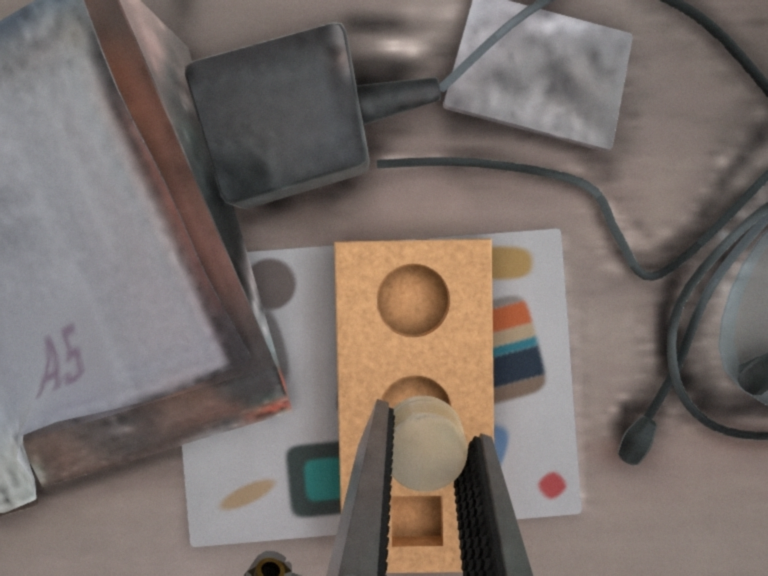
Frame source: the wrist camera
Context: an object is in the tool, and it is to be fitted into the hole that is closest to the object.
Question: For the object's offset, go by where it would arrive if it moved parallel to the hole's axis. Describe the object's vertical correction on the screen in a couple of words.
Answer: Move it down
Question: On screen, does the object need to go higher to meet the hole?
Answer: No
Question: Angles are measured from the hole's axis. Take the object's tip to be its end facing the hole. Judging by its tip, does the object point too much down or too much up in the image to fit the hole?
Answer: up
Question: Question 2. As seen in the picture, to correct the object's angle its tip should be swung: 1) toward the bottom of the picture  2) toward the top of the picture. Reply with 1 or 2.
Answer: 1
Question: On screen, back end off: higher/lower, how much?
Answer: Lower, 7°
